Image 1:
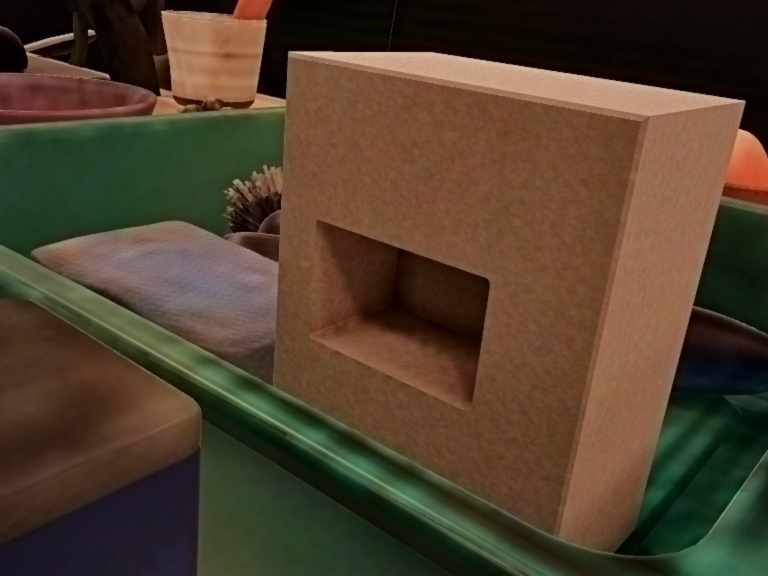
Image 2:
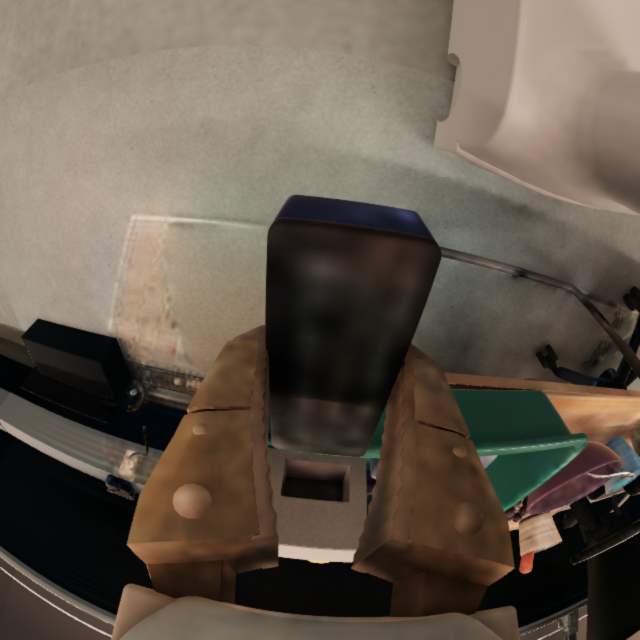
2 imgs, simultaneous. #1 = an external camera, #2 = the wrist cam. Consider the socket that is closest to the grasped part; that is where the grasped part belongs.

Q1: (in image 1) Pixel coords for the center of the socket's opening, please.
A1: (389, 311)

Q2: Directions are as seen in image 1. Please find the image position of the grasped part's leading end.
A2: (112, 432)

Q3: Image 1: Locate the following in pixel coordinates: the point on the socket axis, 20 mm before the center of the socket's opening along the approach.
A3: (331, 334)

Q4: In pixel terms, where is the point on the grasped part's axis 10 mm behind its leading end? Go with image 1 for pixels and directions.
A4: (52, 455)

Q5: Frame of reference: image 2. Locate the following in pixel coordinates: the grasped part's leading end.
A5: (319, 430)

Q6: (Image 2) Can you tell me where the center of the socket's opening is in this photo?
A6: (316, 480)

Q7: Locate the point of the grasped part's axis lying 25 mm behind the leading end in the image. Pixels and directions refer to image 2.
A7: (324, 404)

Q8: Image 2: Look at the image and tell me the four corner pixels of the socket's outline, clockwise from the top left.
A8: (285, 458), (350, 465), (349, 502), (280, 495)

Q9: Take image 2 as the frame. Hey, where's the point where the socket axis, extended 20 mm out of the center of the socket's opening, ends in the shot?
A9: (319, 469)

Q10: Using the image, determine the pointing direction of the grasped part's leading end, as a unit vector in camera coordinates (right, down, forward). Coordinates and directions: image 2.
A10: [-0.10, 0.78, 0.61]

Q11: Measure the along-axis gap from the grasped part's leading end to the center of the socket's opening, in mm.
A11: 76

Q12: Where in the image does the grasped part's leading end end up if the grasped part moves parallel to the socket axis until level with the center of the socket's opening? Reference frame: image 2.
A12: (310, 481)

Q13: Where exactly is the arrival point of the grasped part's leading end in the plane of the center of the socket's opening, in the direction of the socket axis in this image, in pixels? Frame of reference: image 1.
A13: (405, 313)

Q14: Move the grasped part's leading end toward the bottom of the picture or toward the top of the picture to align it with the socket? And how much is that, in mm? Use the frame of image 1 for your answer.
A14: 2 mm up

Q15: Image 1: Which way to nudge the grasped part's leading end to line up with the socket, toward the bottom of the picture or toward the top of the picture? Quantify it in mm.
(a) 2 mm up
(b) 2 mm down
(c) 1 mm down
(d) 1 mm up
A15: a

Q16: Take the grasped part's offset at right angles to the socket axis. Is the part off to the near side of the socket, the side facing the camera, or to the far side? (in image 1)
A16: near

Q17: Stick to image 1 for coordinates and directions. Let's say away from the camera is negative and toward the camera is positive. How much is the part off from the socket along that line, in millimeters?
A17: +4 mm
